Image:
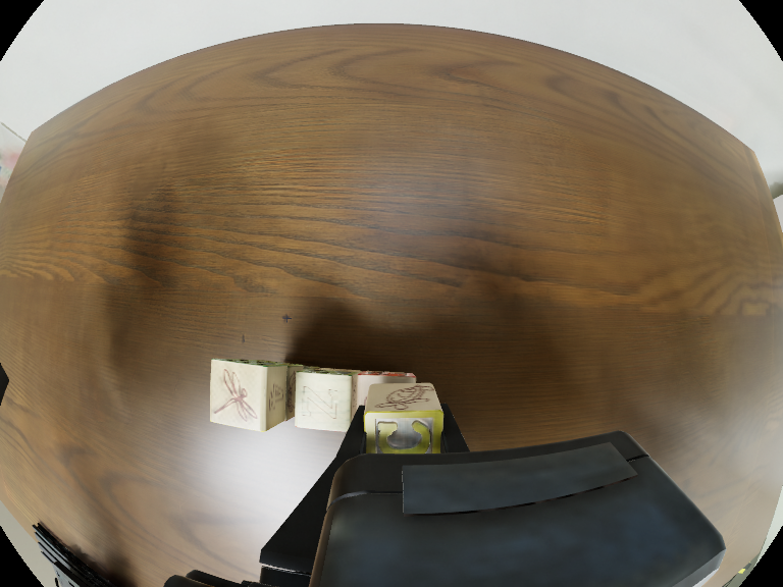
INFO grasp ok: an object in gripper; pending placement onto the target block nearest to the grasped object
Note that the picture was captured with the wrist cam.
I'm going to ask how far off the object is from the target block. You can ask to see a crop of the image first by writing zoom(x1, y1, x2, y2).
zoom(330, 330, 470, 470)
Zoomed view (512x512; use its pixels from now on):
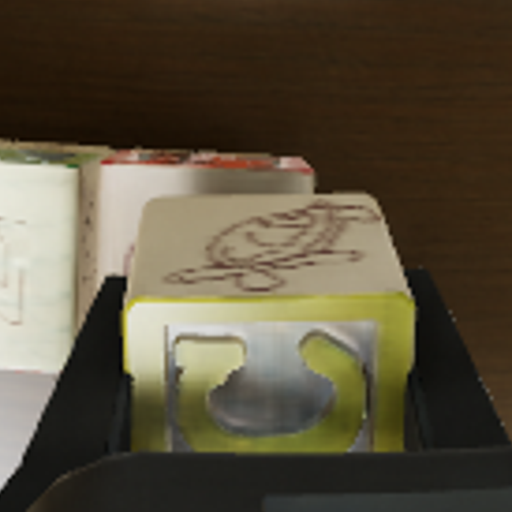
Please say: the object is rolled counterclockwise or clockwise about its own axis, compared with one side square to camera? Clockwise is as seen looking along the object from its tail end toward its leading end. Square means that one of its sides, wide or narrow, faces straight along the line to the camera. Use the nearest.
clockwise
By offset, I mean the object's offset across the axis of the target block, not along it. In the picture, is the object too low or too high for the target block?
It's too low in the picture.
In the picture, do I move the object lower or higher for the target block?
Move it higher in the picture.
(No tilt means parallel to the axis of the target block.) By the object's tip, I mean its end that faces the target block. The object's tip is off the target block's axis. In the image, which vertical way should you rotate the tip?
Down
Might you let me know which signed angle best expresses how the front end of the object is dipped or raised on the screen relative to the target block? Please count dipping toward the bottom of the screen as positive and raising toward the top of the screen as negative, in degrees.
-15°
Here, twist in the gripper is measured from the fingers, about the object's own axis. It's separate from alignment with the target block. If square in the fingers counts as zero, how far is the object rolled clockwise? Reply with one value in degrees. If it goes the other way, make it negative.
-1
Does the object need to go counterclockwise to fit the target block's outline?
No
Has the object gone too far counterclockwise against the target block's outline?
Yes
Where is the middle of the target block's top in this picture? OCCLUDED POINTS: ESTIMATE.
[202, 273]
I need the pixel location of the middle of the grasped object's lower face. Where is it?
[260, 300]
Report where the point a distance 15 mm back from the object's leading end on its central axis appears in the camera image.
[264, 354]
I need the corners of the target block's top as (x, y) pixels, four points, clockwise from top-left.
[101, 159], [313, 168], [303, 382], [93, 373]
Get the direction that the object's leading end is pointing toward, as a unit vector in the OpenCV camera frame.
[0.00, -0.07, 1.00]
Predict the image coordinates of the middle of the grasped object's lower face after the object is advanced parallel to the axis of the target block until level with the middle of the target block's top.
[258, 287]
